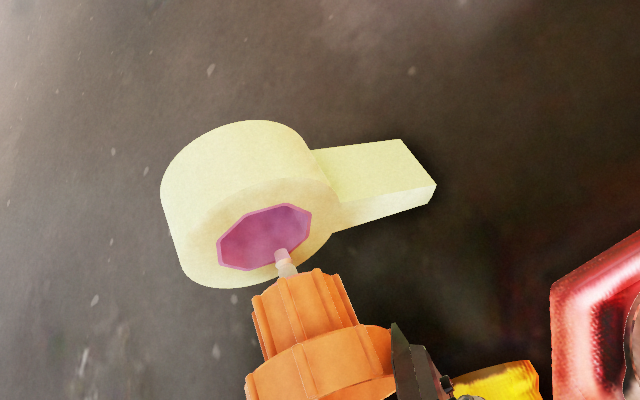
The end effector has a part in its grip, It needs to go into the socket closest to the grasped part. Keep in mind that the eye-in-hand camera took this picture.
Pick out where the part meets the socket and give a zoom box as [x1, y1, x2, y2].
[160, 70, 490, 400]
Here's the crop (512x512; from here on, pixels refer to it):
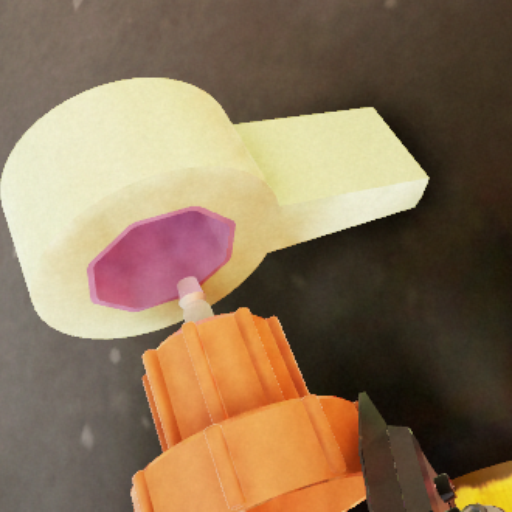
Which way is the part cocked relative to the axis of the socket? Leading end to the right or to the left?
right
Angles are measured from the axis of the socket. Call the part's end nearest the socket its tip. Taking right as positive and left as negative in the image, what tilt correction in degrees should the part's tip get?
-5.1°
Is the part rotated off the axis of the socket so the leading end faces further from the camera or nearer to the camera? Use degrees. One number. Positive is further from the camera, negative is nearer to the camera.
-2.1
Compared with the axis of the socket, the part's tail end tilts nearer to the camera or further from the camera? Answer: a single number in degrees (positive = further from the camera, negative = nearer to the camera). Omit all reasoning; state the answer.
2.1
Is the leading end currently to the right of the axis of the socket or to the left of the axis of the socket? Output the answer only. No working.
right
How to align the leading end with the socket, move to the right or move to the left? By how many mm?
left, 3.6 mm
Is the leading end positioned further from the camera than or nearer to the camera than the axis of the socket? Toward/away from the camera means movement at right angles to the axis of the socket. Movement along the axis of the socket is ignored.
further
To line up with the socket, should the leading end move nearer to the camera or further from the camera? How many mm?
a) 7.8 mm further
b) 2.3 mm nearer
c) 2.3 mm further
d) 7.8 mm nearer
d
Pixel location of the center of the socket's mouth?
(163, 262)
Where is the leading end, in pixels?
(186, 282)
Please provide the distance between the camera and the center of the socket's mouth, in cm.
21.1 cm
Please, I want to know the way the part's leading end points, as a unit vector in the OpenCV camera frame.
[-0.34, -0.77, 0.54]
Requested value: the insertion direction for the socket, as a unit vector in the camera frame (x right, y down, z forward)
[-0.41, -0.72, 0.56]
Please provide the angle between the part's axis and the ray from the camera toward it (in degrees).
61.4°
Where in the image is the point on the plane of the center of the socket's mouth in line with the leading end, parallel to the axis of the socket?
(180, 270)
